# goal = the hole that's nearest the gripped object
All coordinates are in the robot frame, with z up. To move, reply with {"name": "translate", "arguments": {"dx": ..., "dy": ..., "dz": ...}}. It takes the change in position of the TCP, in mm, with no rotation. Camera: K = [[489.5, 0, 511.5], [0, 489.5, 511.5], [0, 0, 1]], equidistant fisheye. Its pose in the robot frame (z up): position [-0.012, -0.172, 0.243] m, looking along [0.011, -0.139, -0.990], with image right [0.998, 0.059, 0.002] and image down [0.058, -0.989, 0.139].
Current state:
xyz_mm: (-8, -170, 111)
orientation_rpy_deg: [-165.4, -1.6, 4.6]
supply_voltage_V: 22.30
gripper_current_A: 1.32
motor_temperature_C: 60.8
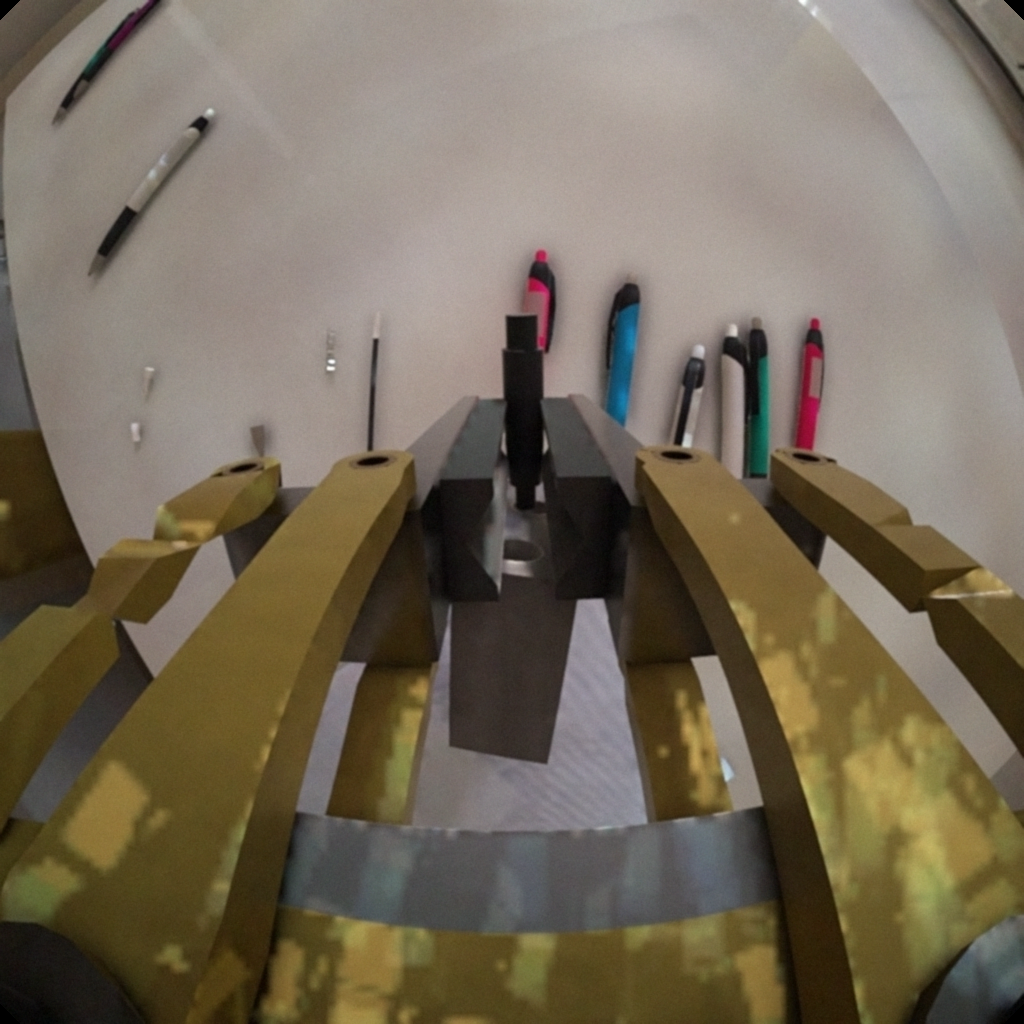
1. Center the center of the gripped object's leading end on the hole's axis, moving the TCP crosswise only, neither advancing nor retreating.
{"name": "translate", "arguments": {"dx": 2, "dy": 0, "dz": -2}}
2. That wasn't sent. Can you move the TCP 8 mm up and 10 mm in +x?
{"name": "translate", "arguments": {"dx": 10, "dy": 0, "dz": 8}}
